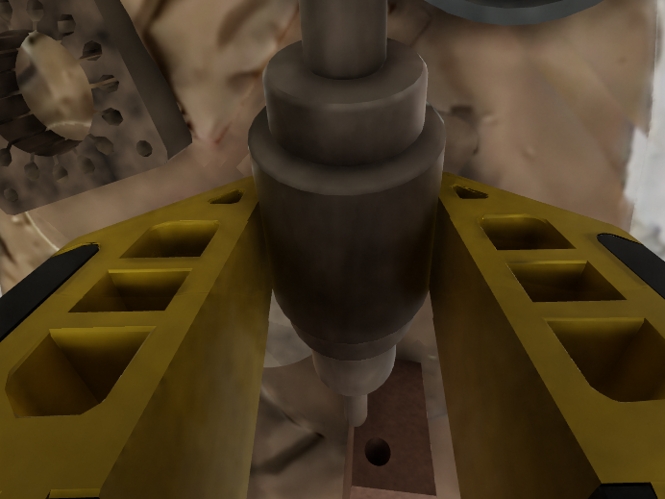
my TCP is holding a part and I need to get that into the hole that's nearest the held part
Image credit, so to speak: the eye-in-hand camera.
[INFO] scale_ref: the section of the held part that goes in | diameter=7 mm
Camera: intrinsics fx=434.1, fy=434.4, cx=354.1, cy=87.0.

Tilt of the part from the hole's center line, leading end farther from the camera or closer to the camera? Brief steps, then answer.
Leading end at (355, 413)
50 mm back along its center line: (352, 309)
If it were straight, that would be at (373, 270)
The difference has a component of 36.0 px closer to the camera
At about 2.74 px/mm, that's 36.0 / 2.74 = 13.1 mm
Its back end leans asin(13.1 / 50) = 15° that way, so its leading end points farther from the camera
Answer: Farther
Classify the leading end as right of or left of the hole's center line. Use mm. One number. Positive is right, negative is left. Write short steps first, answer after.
Leading end at (355, 413), hole at (377, 451)
Gap along the axis ≈ 7.1 mm
Pushed straight in, it lands at (353, 432)
Its miss has a component of 26.4 px left
Scale that way ≈ 3.41 px/mm
Offset = 26.4 / 3.41 = 7.7 mm
Answer: -7.7
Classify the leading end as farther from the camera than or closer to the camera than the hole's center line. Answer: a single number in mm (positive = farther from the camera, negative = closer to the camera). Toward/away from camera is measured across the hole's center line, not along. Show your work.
Leading end at (355, 413), hole at (377, 451)
Gap along the axis ≈ 7.1 mm
Pushed straight in, it lands at (353, 432)
Its miss has a component of 13.3 px farther from the camera
Scale that way ≈ 3.46 px/mm
Offset = 13.3 / 3.46 = 3.8 mm
Answer: 3.8
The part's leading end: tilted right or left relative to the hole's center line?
Right
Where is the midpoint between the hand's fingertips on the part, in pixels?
(349, 192)
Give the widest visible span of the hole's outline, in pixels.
29
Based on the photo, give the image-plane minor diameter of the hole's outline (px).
25
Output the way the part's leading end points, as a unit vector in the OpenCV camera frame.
[0.02, 0.87, 0.49]
